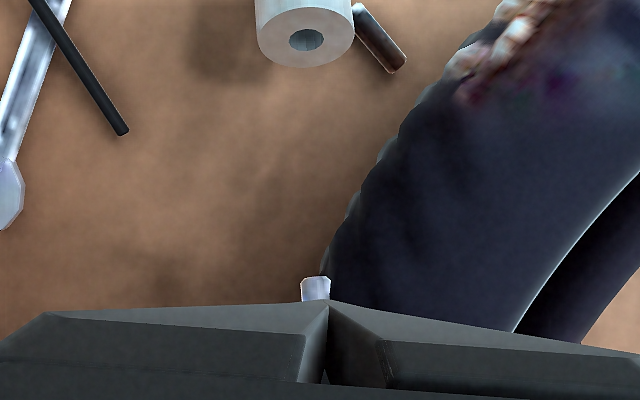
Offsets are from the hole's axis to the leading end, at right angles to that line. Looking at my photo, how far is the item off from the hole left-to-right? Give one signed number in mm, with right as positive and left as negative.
-3.5 mm

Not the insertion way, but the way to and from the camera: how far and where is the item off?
8.6 mm too far from the camera

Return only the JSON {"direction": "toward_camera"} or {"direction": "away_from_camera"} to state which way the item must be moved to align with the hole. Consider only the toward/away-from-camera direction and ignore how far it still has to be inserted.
{"direction": "toward_camera"}
